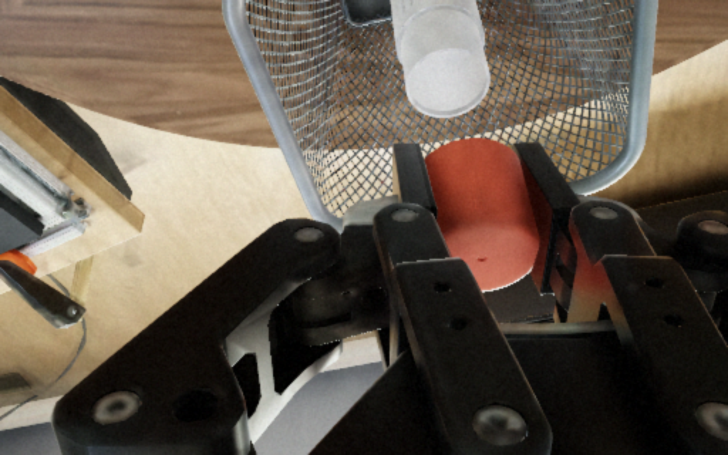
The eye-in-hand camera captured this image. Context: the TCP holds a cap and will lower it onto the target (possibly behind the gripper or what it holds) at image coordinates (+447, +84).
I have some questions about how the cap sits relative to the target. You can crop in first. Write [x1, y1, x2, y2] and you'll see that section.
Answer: [320, 0, 700, 380]
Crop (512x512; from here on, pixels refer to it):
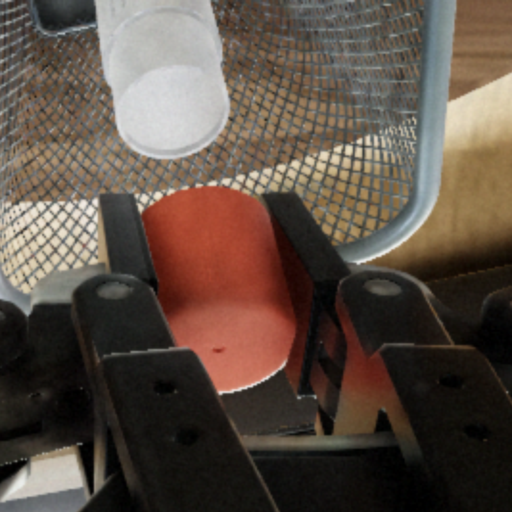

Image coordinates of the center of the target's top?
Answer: (172, 114)

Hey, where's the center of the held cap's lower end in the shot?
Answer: (199, 240)

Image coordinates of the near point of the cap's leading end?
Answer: (189, 186)

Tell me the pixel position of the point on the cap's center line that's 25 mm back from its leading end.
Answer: (218, 344)

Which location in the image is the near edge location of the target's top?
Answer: (162, 66)

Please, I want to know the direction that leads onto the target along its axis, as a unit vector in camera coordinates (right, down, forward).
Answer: [-0.03, -0.75, 0.66]

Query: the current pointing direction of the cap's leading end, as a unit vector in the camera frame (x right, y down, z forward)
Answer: [-0.02, -0.74, 0.67]

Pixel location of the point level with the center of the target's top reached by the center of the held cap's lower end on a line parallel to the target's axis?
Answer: (179, 137)

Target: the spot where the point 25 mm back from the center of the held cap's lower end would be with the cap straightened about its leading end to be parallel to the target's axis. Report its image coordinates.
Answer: (220, 345)

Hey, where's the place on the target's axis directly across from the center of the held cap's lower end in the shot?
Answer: (192, 217)

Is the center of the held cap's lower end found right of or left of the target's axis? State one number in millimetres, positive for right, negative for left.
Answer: 0.4

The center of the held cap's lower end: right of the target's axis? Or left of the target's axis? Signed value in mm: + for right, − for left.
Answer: 0.4

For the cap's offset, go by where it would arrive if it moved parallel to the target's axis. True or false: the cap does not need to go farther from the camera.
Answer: True

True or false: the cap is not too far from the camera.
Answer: False

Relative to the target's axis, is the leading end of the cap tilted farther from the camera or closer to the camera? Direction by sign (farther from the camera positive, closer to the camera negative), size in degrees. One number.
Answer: 1
